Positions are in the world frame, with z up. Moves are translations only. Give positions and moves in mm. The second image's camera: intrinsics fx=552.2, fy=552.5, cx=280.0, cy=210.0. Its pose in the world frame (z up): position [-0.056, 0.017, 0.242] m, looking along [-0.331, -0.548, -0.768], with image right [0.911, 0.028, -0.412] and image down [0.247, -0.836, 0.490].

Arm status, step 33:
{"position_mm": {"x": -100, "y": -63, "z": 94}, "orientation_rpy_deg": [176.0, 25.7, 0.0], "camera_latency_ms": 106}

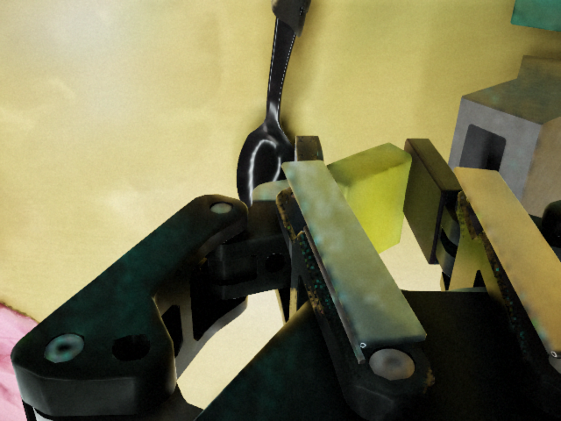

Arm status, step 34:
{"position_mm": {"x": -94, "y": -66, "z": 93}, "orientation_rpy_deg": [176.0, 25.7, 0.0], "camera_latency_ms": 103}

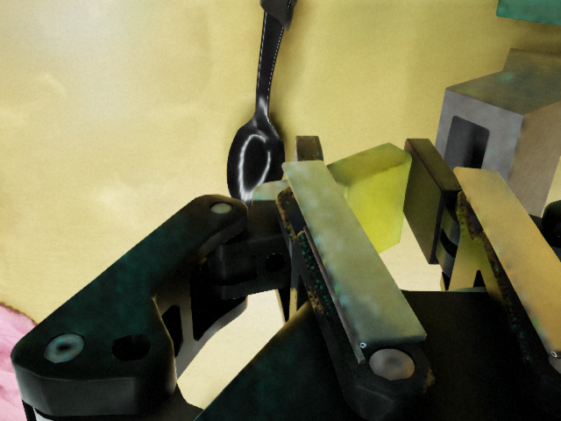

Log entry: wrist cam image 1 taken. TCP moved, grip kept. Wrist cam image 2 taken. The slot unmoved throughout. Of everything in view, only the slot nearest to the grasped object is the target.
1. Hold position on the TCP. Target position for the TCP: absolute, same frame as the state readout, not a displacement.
{"x": -94, "y": -66, "z": 93}
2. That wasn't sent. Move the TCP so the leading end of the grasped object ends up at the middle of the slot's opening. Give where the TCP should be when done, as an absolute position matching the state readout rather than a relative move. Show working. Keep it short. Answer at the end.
Now at {"x": -94, "y": -66, "z": 93}
Move by {"x": 16, "y": 2, "z": -19}
x: -94 + 16 = -78
y: -66 + 2 = -64
z: 93 - 19 = 74
Final answer: {"x": -78, "y": -64, "z": 74}
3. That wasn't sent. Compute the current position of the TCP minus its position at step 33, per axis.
{"x": 6, "y": -3, "z": -1}
